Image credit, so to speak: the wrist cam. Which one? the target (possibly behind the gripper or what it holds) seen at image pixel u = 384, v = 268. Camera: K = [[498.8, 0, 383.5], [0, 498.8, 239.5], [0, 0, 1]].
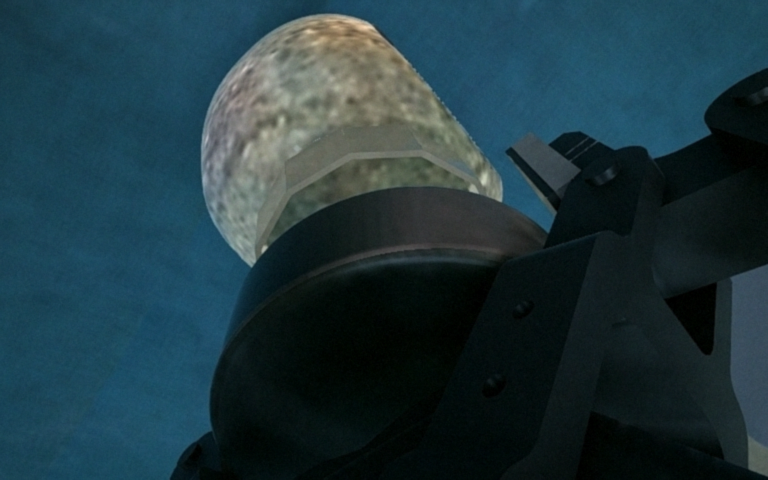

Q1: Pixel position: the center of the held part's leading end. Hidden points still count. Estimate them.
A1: (408, 338)
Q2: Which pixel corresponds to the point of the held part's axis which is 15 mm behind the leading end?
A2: (417, 400)
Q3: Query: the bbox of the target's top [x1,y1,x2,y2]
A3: [255, 149, 502, 361]
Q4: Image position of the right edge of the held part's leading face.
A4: (577, 297)
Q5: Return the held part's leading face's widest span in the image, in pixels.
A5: 345 px
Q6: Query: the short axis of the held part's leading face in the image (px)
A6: 262 px
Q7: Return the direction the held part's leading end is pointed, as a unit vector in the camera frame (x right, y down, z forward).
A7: [-0.06, -0.51, 0.85]
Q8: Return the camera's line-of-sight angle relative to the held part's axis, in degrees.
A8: 43°
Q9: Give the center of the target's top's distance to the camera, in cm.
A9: 11.6 cm
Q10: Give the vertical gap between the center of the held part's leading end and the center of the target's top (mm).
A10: 24.3 mm
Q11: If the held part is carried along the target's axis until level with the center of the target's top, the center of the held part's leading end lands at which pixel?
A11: (385, 268)
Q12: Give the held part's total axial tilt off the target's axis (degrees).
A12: 6°
